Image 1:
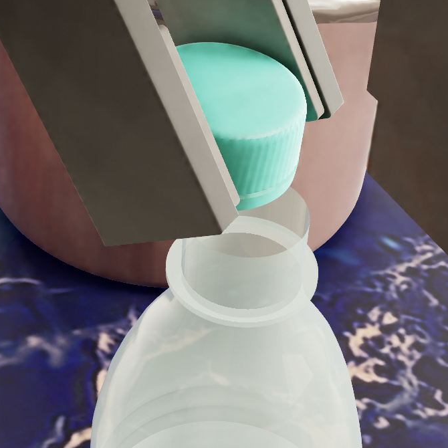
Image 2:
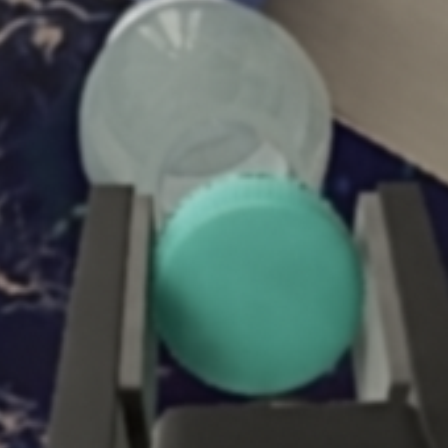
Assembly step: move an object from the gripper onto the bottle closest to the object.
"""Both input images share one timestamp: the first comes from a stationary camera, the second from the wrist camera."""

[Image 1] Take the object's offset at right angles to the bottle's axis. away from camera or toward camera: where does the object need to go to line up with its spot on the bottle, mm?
toward camera, 1 mm
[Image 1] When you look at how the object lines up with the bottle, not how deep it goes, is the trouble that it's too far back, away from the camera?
Yes
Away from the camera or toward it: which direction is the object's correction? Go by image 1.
Toward the camera.
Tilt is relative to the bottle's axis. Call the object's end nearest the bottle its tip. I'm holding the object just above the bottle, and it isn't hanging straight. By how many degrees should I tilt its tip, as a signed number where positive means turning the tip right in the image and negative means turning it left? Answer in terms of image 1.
5°
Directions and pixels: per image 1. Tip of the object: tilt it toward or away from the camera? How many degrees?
Away, 2°
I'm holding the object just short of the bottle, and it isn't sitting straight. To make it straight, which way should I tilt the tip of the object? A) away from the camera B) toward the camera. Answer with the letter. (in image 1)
A
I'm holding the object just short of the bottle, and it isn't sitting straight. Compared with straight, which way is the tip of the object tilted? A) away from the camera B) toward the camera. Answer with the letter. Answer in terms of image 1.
B
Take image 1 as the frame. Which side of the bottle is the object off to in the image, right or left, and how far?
Left, 8 mm
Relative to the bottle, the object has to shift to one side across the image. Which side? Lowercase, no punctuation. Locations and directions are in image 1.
right
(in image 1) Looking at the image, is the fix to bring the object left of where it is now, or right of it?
The fix is to bring it right.
